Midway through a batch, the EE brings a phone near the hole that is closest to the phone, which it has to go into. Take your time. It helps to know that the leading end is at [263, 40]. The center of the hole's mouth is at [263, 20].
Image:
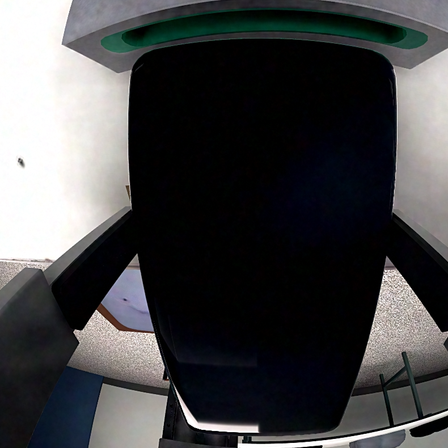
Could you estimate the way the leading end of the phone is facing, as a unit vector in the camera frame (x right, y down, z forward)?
[0.01, -0.95, -0.31]
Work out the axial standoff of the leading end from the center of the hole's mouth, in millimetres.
2.8 mm
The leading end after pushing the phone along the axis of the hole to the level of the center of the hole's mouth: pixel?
[263, 33]
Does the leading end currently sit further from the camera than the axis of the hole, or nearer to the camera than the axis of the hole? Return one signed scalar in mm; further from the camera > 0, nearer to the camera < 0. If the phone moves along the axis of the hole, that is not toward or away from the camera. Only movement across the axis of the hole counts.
7.6
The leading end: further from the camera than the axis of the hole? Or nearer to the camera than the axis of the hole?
further
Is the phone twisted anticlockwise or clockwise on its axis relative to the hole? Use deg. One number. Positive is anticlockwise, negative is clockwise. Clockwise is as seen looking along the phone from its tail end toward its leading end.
-1
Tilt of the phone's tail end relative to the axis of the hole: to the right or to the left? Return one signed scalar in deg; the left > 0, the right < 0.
1
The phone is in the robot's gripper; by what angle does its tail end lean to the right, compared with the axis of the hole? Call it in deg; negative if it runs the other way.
-1
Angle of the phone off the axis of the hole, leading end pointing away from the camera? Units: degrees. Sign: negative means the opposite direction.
-1
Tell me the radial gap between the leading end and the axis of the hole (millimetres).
7.6 mm
